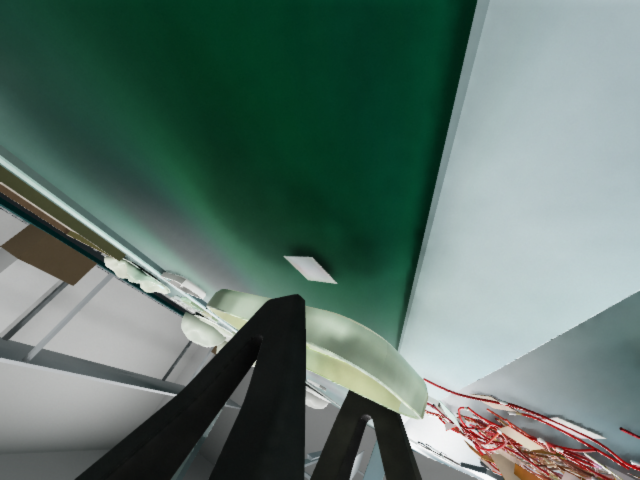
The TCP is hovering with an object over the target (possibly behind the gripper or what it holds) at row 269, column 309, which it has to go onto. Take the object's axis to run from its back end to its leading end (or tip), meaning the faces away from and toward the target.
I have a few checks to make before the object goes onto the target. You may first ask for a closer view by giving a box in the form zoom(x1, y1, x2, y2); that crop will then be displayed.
zoom(230, 150, 500, 420)
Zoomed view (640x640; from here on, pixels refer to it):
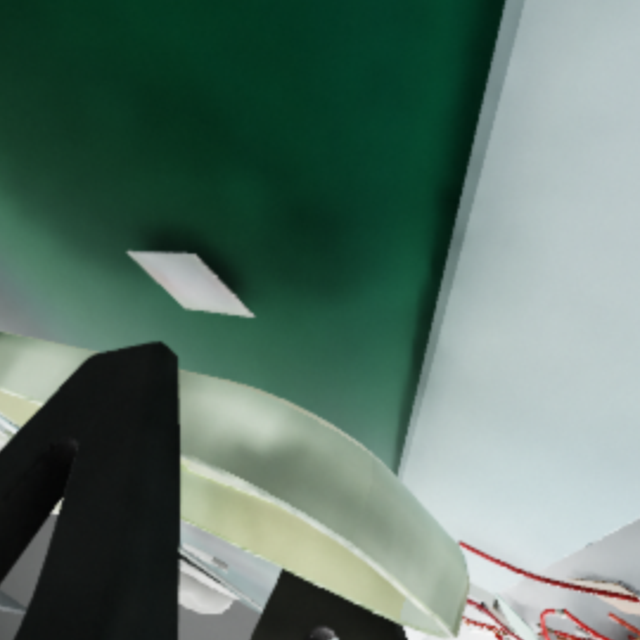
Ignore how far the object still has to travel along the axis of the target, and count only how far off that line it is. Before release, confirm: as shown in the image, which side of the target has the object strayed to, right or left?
Right
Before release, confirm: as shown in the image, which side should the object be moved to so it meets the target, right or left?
Left
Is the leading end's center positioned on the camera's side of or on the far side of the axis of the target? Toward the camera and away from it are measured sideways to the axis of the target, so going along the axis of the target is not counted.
Camera's side
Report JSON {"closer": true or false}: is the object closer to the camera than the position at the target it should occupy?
{"closer": true}
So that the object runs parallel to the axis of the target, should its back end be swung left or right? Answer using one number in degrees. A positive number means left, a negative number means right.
-1
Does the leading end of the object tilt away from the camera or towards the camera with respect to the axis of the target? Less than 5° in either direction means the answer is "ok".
ok
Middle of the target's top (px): (189, 284)
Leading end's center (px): (178, 423)
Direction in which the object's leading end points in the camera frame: [0.45, -0.75, 0.48]
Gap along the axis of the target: 30 mm
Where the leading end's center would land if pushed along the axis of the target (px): (247, 287)
